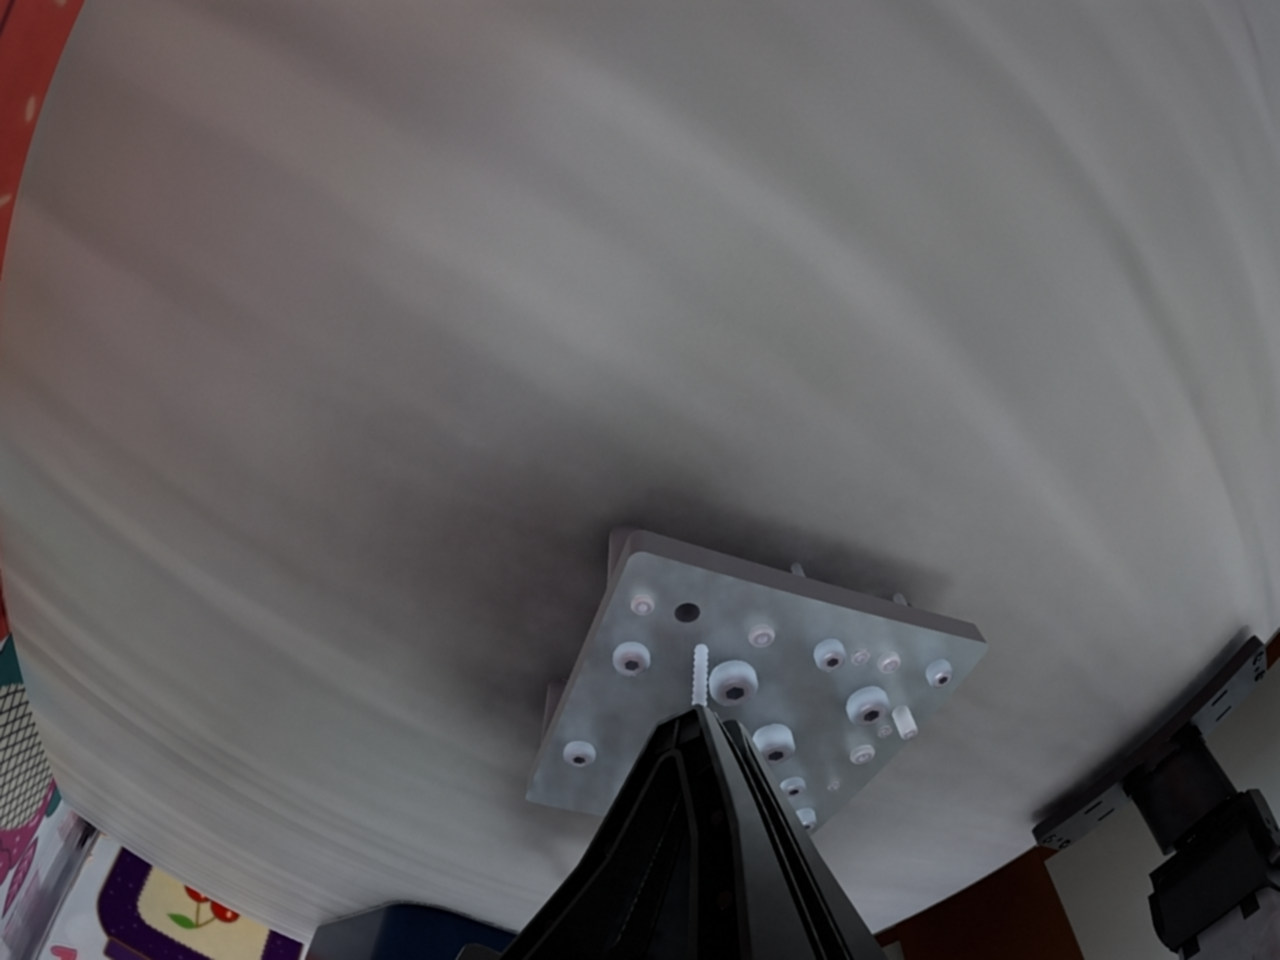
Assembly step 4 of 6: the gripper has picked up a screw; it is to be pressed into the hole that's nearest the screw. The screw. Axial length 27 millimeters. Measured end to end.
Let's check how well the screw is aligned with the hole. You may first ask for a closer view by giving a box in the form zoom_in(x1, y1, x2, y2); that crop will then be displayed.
zoom_in(610, 590, 760, 740)
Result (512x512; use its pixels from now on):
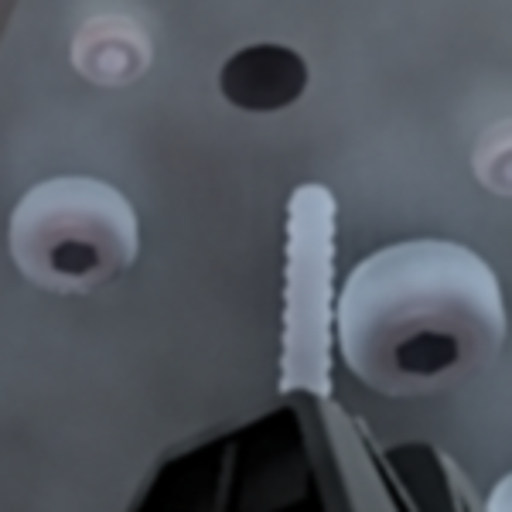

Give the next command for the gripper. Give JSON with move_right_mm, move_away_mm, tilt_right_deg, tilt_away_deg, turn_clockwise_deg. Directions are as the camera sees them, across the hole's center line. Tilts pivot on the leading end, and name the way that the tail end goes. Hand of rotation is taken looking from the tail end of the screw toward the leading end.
{"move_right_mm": -2.2, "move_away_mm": -7.2, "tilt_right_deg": 7, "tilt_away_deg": -4, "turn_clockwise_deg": 0}

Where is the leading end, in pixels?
[311, 197]

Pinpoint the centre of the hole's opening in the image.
[263, 78]

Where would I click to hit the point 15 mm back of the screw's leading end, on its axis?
[305, 370]

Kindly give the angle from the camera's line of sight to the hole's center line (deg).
41°

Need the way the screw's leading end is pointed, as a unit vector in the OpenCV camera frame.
[0.10, -0.55, 0.83]

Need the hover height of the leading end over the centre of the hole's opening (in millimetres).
5.2 mm
